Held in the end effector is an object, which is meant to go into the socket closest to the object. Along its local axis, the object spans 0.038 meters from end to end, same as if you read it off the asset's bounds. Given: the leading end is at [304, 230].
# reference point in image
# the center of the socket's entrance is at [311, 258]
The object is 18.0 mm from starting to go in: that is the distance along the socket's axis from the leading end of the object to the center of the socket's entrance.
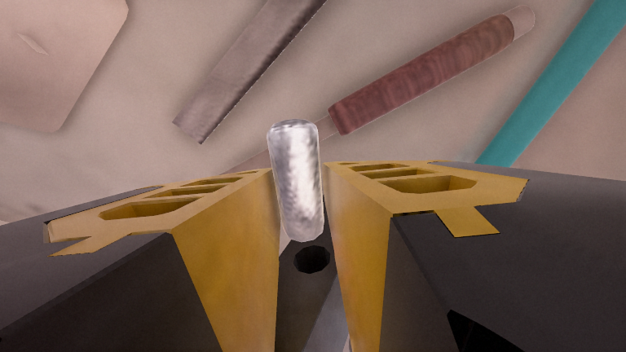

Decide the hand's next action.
Swing the object's back end 4° to the left and 4° away from the viewer, pivoting on its leading end. Shift the object 5 mm away from the viewer. Then push it straight in.

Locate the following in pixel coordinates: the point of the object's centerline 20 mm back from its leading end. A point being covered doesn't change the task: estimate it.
[298, 180]

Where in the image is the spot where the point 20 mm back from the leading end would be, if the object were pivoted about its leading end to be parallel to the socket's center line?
[293, 179]
